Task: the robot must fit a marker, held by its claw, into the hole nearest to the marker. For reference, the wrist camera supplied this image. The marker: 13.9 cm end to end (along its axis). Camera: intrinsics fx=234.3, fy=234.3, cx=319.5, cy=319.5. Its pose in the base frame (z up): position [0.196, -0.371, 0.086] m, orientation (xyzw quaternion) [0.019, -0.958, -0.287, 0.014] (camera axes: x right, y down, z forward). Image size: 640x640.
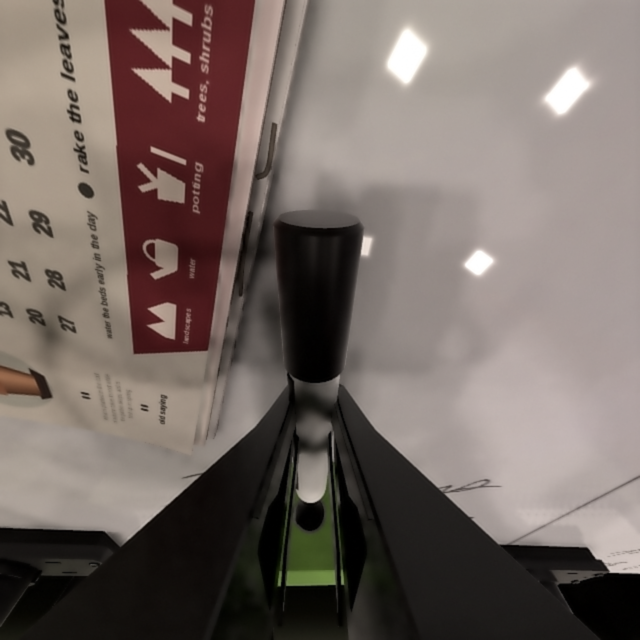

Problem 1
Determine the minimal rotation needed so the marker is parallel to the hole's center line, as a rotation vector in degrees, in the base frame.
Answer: [2, 0, 0]

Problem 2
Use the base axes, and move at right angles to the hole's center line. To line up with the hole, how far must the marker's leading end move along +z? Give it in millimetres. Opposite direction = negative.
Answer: 2.4

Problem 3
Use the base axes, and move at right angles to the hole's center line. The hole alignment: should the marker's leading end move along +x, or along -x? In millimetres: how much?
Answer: +x, 0.1 mm

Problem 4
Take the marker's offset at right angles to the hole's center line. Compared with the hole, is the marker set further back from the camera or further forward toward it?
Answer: Further back

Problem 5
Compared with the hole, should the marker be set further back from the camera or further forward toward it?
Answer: Further forward

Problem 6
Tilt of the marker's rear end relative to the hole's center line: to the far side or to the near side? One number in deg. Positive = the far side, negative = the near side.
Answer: -1.9

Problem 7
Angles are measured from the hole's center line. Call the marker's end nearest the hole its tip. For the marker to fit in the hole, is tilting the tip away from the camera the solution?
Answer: No

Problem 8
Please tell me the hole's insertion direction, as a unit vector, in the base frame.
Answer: [0.00, 1.00, 0.00]

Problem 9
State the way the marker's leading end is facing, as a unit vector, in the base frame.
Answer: [-0.01, 1.00, -0.03]

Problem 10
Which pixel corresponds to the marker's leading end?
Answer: (310, 485)

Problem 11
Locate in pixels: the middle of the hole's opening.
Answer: (309, 512)

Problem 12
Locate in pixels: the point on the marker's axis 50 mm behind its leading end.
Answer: (312, 437)

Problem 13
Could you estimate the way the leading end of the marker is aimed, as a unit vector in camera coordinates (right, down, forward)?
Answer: [-0.04, 0.82, 0.58]

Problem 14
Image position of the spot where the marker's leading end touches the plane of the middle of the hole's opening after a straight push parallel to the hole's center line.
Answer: (309, 508)
